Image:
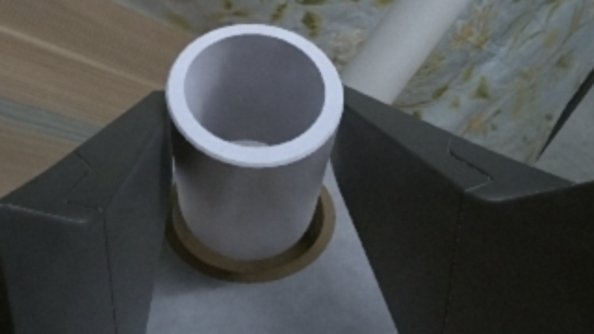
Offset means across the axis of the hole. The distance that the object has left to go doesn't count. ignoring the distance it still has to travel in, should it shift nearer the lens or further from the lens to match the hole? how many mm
further from the lens, 2.7 mm
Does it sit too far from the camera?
No.
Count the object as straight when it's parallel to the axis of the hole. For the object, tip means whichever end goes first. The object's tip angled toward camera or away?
away
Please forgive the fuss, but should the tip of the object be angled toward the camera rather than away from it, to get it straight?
Yes
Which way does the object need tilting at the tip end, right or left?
Right
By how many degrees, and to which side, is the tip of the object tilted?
3° to the left
